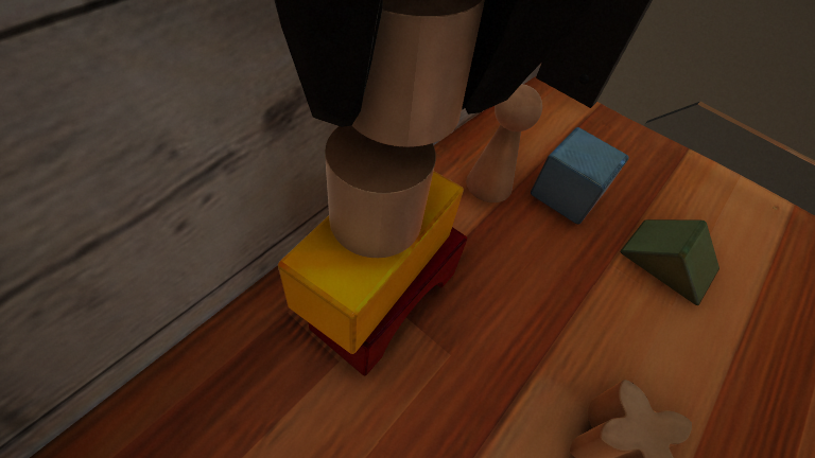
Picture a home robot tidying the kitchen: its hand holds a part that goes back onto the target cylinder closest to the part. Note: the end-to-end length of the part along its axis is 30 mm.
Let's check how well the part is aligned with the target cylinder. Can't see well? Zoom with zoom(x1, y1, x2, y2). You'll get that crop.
zoom(230, 0, 540, 310)
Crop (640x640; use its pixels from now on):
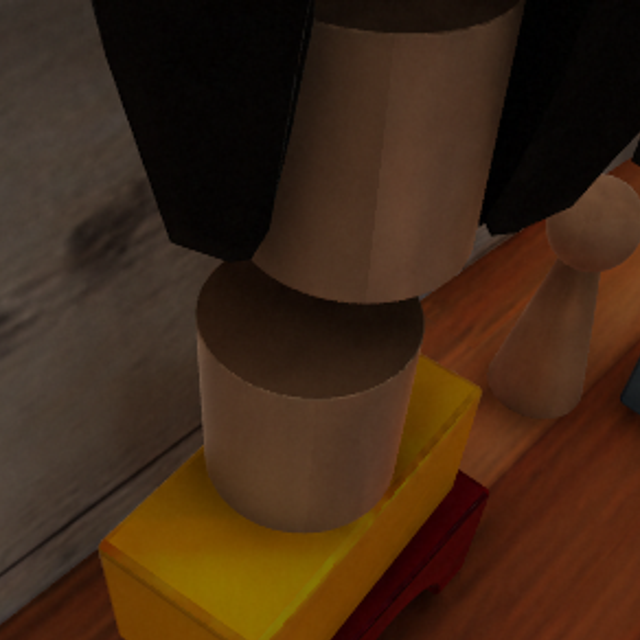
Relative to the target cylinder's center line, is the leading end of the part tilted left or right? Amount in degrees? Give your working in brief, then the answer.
Leading end at (355, 226)
20 mm back along its center line: (369, 65)
If it were straight, that would be at (374, 71)
The difference has a component of 5.1 px left
At about 9.65 px/mm, that's 5.1 / 9.65 = 0.5 mm
Its top leans asin(0.5 / 20) = 1° that way, so its leading end points right
Answer: right, 1°
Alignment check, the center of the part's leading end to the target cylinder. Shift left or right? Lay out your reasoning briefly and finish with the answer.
Leading end at (355, 226), target cylinder at (311, 311)
Gap along the axis ≈ 8.9 mm
Pushed straight on, it lands at (348, 282)
Its miss has a component of 33.7 px right
Scale that way ≈ 7.92 px/mm
Offset = 33.7 / 7.92 = 4.3 mm
Answer: left
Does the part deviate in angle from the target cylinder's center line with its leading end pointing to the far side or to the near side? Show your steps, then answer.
If it were straight, the part would be seen about 51° from end-on
It's seen about 54° from end-on
Its top leans 54 - 51 = 3° to the far side, so its leading end points to the near side
Answer: near side
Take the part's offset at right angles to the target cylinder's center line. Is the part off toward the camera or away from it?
away
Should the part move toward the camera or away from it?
toward
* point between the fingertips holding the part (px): (347, 164)
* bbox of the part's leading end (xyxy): [235, 159, 473, 304]
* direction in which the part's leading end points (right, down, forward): [-0.08, 0.63, 0.77]
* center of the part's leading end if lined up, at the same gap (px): (316, 255)
